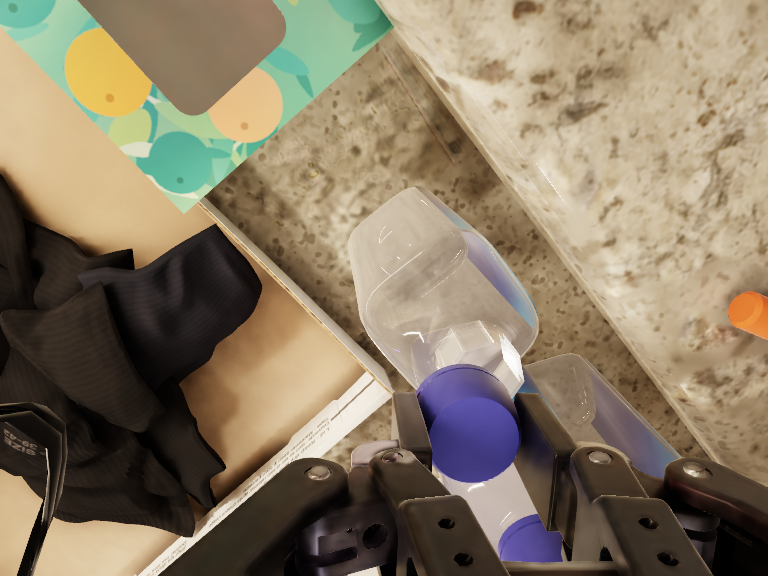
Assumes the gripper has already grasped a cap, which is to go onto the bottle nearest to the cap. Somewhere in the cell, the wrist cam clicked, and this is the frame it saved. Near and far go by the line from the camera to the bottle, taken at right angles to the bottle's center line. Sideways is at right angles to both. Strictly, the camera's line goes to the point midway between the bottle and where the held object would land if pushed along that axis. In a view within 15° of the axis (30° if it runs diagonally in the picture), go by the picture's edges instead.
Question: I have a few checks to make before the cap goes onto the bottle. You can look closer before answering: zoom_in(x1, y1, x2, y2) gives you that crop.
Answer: zoom_in(370, 290, 570, 490)
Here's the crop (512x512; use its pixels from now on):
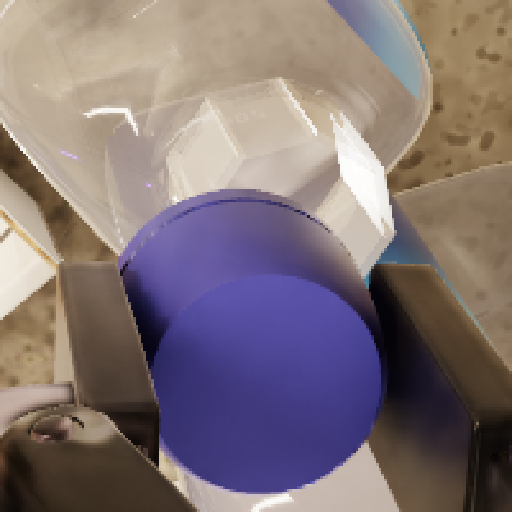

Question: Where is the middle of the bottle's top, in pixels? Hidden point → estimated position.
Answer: (295, 226)

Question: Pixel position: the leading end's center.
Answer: (231, 310)

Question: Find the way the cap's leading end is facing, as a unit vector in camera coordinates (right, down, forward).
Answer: [-0.04, -0.16, 0.99]

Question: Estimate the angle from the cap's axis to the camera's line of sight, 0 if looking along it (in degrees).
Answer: 24

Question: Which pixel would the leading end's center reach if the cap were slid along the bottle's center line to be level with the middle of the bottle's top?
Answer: (221, 287)

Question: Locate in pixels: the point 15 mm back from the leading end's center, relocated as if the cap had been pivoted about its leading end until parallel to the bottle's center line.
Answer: (262, 380)

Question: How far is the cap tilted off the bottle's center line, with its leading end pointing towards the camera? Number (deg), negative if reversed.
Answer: -10

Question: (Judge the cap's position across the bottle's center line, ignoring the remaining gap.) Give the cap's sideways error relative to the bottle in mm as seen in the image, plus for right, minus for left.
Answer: -11.7 mm

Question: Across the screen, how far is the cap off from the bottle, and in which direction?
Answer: 11.7 mm to the left

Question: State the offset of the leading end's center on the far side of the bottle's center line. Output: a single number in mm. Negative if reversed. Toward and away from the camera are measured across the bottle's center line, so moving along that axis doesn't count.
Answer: 3.2

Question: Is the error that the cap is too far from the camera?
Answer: Yes
